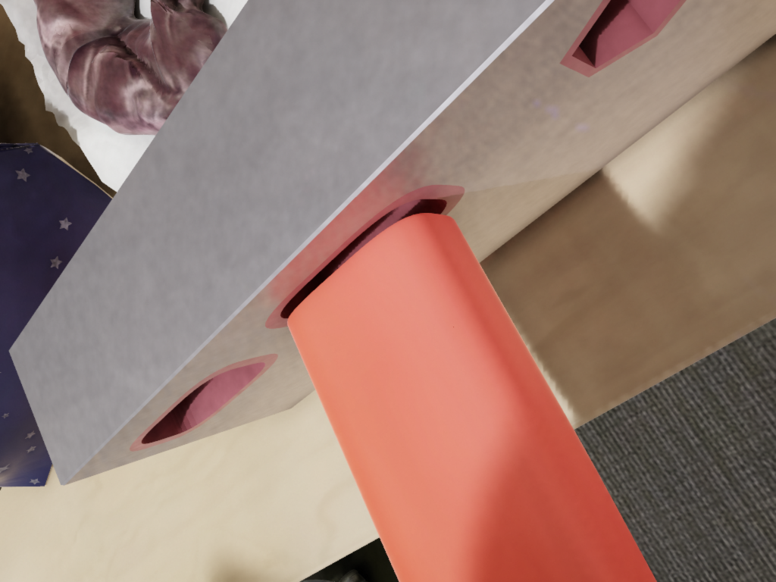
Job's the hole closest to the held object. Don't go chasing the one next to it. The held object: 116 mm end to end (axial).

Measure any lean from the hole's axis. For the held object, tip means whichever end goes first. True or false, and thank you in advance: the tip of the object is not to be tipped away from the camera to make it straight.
True
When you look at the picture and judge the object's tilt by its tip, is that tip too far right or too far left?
The tip is too far right.
